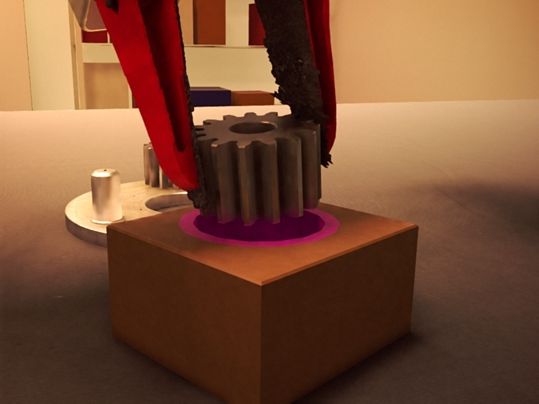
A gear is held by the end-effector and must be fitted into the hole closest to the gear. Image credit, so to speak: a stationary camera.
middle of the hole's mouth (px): (259,221)
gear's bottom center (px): (257,200)
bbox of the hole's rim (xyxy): [193, 204, 324, 241]
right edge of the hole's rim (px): (324,221)
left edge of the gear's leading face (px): (194,203)
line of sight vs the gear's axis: 69 deg

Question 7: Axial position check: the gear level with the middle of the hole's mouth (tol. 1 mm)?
no
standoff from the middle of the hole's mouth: 7 mm
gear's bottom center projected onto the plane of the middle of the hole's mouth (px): (257,221)
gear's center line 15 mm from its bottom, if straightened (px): (258,155)

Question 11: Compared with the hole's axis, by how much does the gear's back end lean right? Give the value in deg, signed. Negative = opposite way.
-4

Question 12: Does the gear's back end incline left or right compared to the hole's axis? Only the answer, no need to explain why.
left

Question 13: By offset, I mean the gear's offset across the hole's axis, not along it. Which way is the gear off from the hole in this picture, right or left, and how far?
Left, 1 mm

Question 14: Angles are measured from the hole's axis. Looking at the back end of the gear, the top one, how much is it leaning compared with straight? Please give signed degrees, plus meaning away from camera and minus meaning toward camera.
-7°
